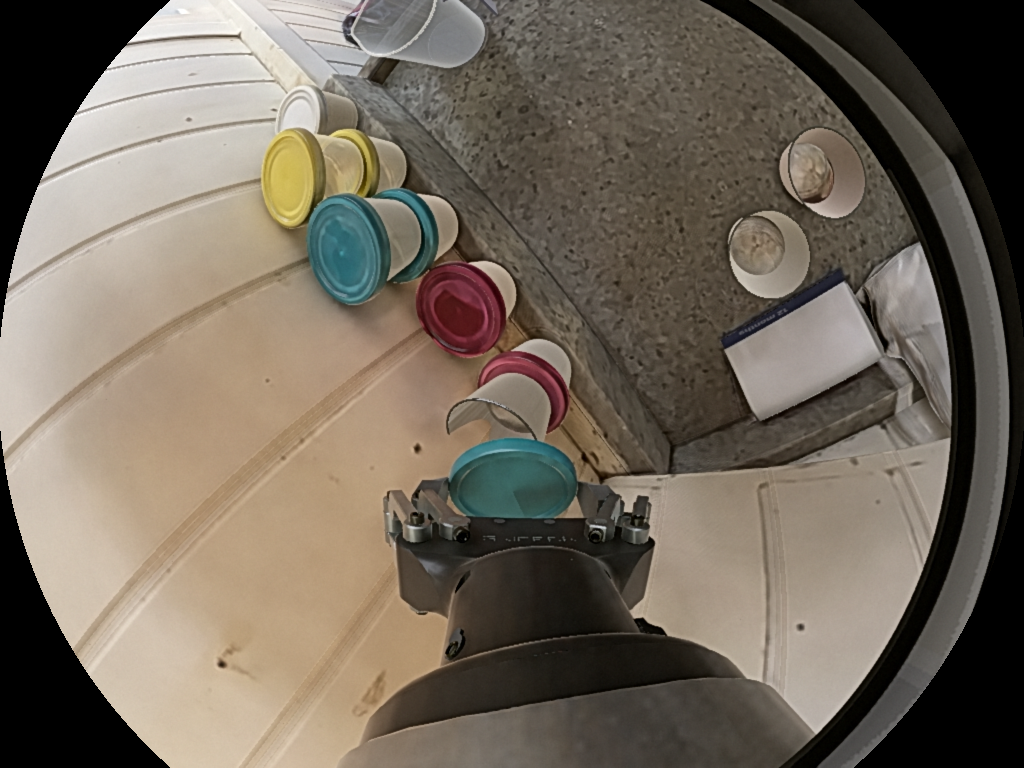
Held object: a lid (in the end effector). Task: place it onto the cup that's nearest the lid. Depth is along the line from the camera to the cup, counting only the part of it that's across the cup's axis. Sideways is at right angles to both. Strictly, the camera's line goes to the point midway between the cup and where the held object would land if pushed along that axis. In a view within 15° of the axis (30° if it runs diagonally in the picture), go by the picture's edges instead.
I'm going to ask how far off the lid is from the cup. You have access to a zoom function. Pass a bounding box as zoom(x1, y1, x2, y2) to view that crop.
zoom(340, 280, 670, 610)
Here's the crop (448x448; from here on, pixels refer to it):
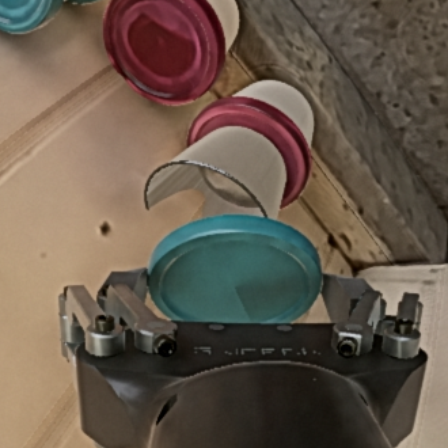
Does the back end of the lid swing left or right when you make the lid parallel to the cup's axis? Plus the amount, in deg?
23° left
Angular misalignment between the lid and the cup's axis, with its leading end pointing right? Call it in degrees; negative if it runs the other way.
-23
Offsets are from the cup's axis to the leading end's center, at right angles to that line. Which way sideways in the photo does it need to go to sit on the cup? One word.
left
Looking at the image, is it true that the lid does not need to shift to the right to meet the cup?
Yes
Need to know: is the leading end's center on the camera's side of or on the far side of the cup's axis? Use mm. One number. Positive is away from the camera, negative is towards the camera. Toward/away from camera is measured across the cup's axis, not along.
-16
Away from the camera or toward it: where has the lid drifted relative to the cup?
Toward it
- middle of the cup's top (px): (204, 221)
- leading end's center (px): (234, 276)
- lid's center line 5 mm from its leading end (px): (234, 285)
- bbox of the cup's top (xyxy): [143, 161, 271, 272]
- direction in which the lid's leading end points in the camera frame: [-0.02, -0.57, 0.82]
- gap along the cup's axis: 32 mm
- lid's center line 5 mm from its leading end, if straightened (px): (230, 284)
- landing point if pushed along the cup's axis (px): (259, 232)
